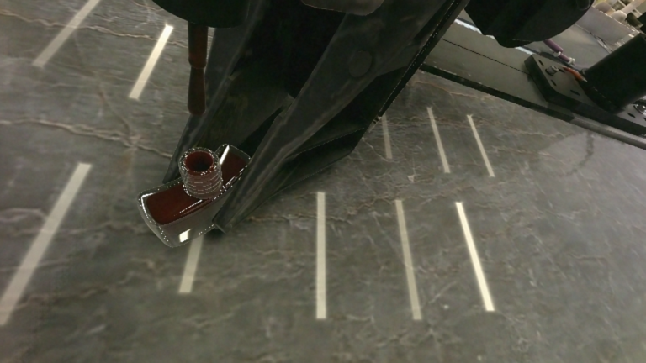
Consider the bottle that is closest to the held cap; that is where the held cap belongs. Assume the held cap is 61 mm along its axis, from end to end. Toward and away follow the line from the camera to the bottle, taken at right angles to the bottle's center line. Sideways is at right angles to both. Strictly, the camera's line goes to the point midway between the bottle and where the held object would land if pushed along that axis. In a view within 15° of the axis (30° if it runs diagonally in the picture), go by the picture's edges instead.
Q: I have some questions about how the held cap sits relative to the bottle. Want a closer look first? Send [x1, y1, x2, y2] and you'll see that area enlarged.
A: [30, 0, 300, 270]
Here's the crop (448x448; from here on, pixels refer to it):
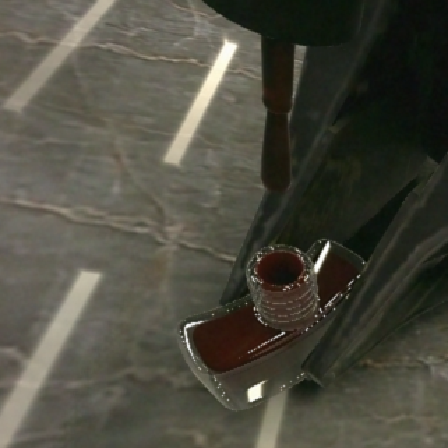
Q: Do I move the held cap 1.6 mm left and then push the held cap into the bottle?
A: Not yet. Tilt the held cap's rear end 7 degrees left, pivoting on its leading end. Then make that move, and slide it straight in.
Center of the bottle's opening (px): (280, 268)
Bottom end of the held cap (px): (276, 185)
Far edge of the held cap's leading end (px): (273, 175)
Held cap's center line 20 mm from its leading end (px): (277, 47)
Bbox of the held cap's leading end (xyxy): [260, 175, 291, 196]
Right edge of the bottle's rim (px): (302, 265)
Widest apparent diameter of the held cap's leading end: 31 px
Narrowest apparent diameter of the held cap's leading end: 20 px
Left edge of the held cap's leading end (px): (260, 185)
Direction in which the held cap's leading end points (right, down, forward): [-0.41, 0.50, 0.76]
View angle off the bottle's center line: 32 degrees
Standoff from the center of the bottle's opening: 21.0 mm
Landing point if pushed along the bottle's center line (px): (289, 264)
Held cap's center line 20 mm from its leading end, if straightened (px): (252, 47)
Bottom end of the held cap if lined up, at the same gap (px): (263, 189)
